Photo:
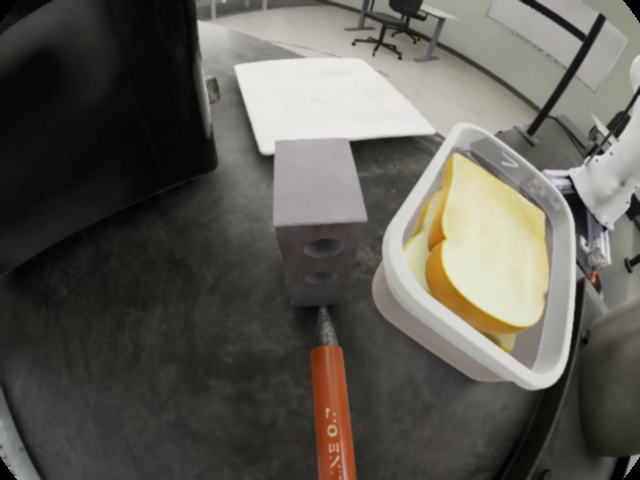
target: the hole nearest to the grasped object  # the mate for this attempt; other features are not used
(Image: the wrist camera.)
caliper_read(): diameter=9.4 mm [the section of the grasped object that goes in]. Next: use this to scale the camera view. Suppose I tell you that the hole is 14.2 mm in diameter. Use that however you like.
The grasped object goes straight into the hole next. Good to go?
No. Tilt the grasped object's rear end 16° to the far side, pivoting on its leading end. Then guide it straight in.
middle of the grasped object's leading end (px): [322, 302]
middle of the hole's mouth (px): [321, 277]
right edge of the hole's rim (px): [337, 276]
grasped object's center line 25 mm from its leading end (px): [327, 356]
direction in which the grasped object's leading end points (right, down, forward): [-0.07, -0.70, 0.71]

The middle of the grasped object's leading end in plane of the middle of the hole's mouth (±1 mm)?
no
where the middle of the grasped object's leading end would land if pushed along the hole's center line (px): [320, 278]
